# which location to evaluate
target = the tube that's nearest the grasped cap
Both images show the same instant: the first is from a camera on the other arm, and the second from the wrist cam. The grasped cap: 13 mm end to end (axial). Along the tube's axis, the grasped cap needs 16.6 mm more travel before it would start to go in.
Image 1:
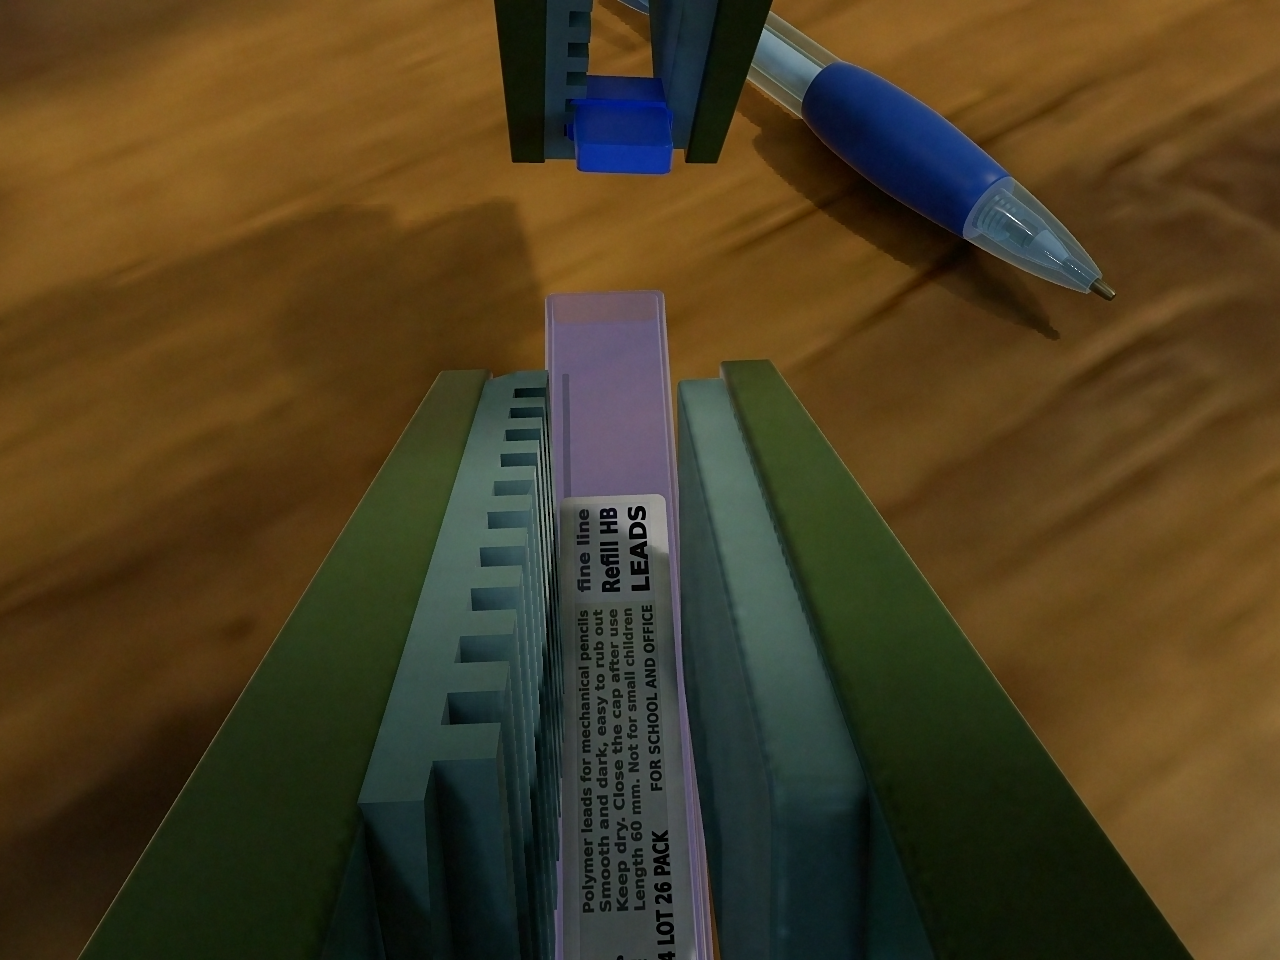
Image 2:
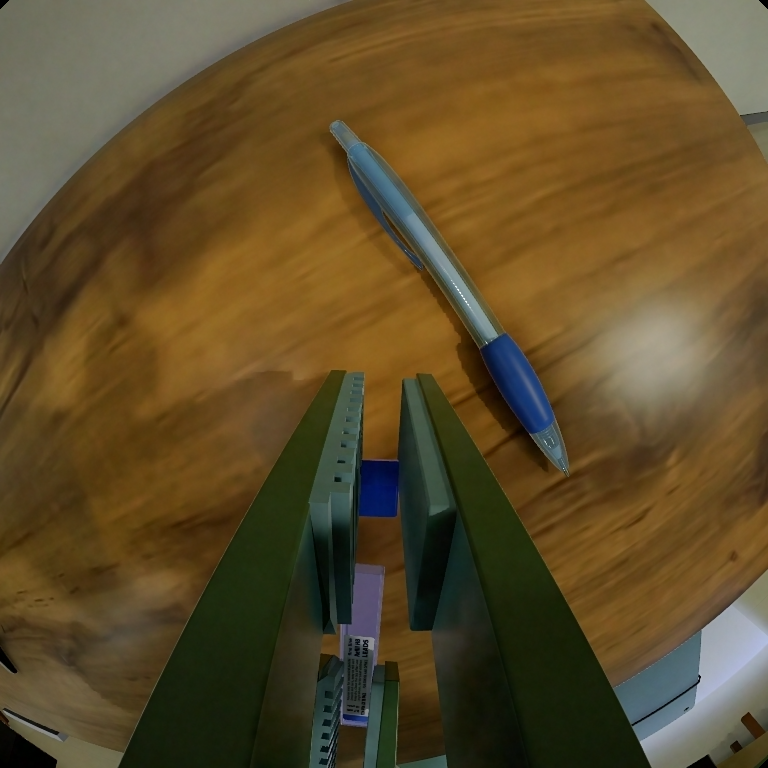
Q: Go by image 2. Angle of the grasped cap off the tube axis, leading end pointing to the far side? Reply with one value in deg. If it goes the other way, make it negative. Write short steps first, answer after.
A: If it were straight, the grasped cap would be seen about 65° from end-on
It's seen about 76° from end-on
Its rear end leans 76 - 65 = 11° to the far side, so its leading end points to the near side
So: -11
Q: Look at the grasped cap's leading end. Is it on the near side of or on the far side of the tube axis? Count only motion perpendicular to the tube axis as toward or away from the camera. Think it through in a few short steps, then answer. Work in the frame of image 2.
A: Image 2: leading end at (376, 515), tube at (363, 568)
Image 1: leading end at (625, 159), tube at (605, 308)
Let g be the gap along the axis, d the offset away from image 2's camera, and s the offset to the right in image 2
s ≈ 2.3 mm
In image 2 it looks 12.4 mm out along the axis: 0.84 g + 0.55 d - 0.01 s = 12.4
In image 1 it looks 14.2 mm out along the axis: 0.75 g - 0.66 d - 0.04 s = 14.2
Solving: g = 16.6 mm, d = -2.8 mm
So: near side
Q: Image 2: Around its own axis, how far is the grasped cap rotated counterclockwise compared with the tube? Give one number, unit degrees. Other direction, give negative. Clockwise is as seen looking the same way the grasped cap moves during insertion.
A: 6
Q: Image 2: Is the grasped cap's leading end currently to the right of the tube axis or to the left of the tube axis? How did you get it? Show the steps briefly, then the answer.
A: Leading end at (376, 515), tube at (363, 568)
Gap along the axis ≈ 16.6 mm
Pushed straight in, it lands at (372, 575)
Its miss has a component of 9.4 px right
Scale that way ≈ 4.1 px/mm
Offset = 9.4 / 4.1 = 2.3 mm
So: right
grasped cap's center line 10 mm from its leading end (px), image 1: (618, 108)
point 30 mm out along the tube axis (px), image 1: (597, 92)
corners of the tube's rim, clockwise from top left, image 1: (551, 296), (657, 292), (657, 320), (554, 324)
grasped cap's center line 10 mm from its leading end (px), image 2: (377, 471)
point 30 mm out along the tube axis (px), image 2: (369, 454)
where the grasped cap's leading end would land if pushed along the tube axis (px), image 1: (632, 287)
